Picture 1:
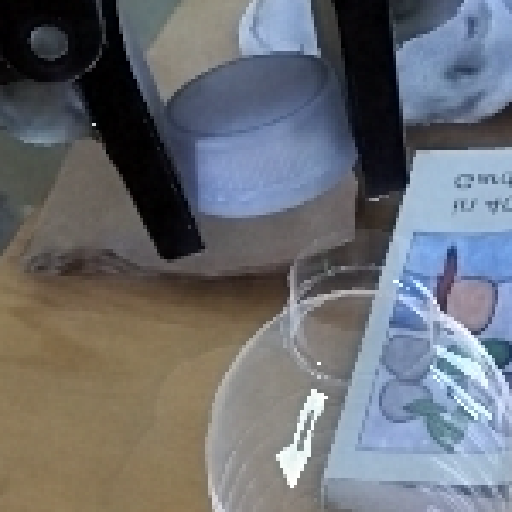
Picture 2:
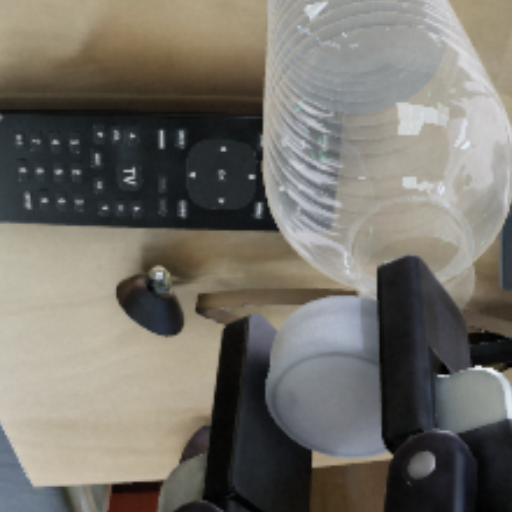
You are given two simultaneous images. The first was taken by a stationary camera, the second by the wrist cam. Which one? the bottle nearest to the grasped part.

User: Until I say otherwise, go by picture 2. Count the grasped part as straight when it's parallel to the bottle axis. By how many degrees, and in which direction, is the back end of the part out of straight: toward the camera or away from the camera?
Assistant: 4.2°, toward the camera
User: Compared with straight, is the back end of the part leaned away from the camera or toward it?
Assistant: Toward the camera
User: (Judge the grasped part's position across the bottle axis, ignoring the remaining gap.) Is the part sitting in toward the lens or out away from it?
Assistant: in
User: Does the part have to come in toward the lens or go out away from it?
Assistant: out
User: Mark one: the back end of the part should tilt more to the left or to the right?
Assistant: right
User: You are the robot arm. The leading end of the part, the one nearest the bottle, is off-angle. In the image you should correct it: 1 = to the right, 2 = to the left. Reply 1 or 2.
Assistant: 2
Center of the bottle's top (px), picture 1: (361, 317)
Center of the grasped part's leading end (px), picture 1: (268, 162)
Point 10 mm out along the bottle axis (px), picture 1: (361, 275)
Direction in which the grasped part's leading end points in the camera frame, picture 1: [0.23, 0.79, 0.56]
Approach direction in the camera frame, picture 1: [0.06, 0.75, 0.66]
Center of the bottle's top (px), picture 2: (410, 255)
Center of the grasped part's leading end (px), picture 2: (352, 359)
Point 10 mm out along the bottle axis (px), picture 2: (416, 285)
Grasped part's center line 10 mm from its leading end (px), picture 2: (344, 398)
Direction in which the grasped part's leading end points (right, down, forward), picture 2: [0.10, -0.54, 0.84]
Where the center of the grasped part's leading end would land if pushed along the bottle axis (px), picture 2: (341, 258)
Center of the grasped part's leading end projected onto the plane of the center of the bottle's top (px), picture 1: (282, 301)
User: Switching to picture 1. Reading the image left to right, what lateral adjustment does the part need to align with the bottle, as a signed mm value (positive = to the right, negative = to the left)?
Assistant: +13.5 mm
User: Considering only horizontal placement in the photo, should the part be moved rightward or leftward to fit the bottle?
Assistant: It should be moved rightward.
